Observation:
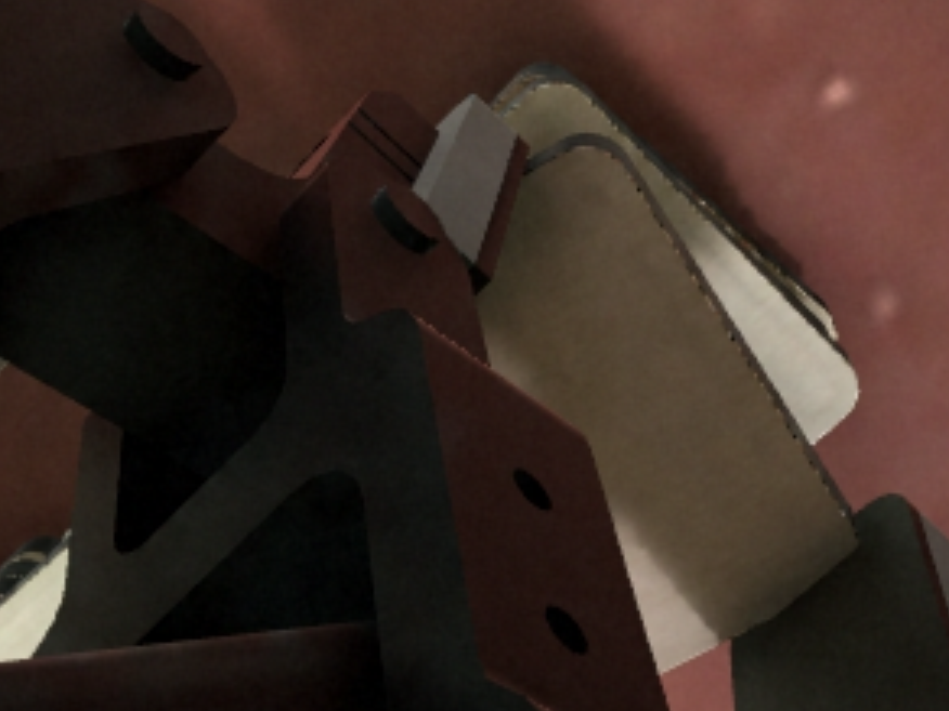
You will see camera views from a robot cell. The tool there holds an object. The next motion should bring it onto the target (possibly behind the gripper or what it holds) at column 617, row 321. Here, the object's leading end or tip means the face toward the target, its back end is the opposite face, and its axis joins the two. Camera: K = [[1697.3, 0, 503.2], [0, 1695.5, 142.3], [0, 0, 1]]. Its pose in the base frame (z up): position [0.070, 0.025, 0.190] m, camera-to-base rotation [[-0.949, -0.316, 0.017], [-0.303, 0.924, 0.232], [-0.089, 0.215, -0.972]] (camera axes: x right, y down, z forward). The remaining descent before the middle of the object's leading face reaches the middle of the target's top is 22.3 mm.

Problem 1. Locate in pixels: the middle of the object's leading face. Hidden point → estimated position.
[606, 406]
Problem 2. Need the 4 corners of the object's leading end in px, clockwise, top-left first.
[336, 270], [603, 114], [872, 540], [608, 671]
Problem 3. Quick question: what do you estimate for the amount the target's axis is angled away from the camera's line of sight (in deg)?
18 deg
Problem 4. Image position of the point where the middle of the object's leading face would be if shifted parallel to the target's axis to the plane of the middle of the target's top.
[612, 328]
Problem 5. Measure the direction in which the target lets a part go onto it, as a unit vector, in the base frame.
[0.00, 0.00, -1.00]
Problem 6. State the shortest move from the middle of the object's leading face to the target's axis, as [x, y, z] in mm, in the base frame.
[-0.2, -0.9, 0.0]
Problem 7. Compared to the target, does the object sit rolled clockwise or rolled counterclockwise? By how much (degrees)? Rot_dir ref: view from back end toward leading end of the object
Clockwise, 13 deg
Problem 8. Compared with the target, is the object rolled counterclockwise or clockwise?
Clockwise
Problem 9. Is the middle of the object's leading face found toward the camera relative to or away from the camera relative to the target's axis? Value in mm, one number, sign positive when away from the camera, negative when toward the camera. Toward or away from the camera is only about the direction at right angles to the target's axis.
+1
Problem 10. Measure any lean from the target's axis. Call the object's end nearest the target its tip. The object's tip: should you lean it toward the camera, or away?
away
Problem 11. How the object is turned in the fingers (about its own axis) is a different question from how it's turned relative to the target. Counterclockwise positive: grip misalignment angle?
-14°
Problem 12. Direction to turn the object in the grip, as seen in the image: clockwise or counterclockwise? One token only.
counterclockwise
